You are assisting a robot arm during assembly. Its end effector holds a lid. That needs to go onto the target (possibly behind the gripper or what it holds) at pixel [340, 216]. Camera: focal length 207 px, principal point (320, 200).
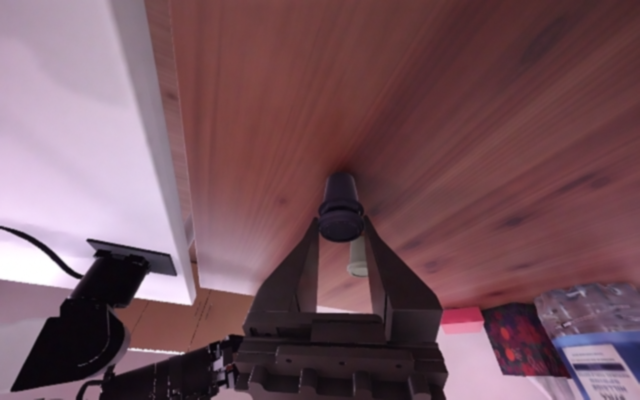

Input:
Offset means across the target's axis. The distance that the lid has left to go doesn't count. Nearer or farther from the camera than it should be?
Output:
farther
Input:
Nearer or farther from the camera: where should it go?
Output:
nearer
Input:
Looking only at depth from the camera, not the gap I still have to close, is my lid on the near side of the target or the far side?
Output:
It's on the far side.
